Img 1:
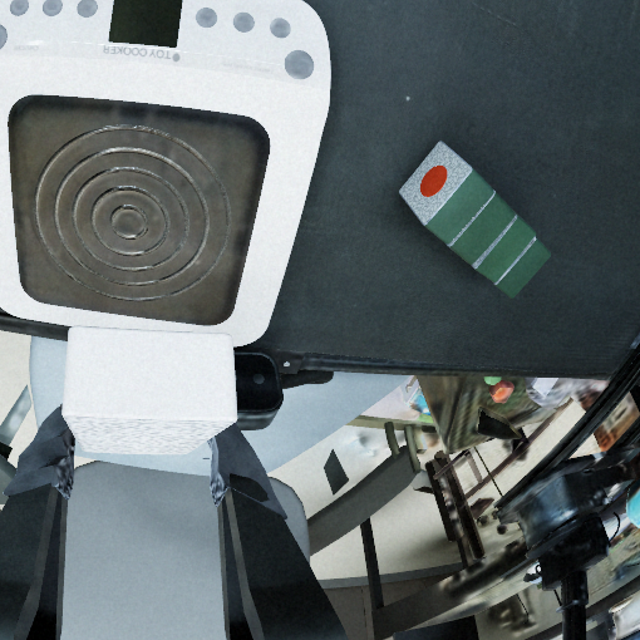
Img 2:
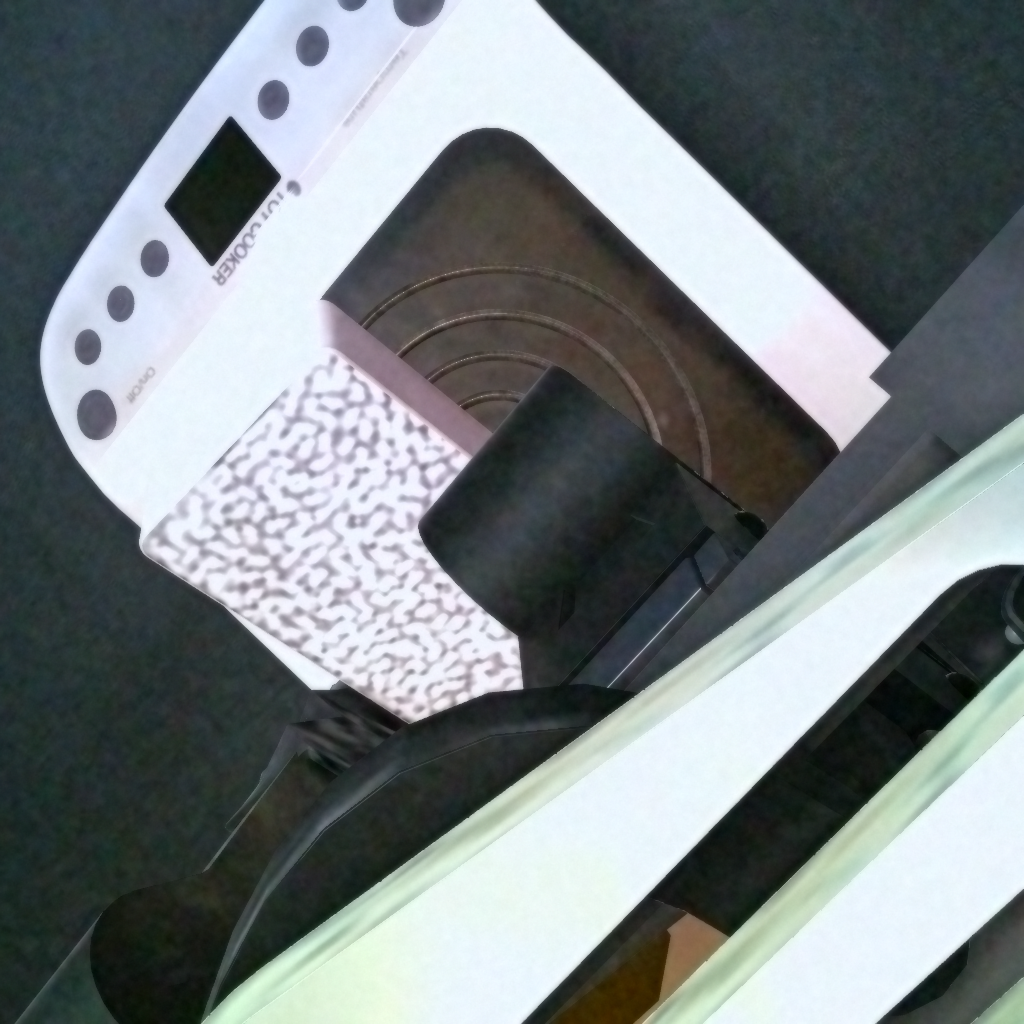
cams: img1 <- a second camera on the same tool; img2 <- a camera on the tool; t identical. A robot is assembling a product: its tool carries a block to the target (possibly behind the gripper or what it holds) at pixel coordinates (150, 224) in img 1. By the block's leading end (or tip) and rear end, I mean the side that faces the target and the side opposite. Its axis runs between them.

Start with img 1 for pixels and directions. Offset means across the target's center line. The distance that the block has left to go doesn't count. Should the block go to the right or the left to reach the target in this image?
The left
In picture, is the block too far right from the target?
Yes
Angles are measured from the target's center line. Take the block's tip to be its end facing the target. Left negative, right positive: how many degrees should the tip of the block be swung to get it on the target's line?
9°
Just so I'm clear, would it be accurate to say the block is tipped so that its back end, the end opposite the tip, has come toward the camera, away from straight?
No
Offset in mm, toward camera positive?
3 mm
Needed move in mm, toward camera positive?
-3 mm
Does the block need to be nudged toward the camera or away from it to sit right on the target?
Away from it
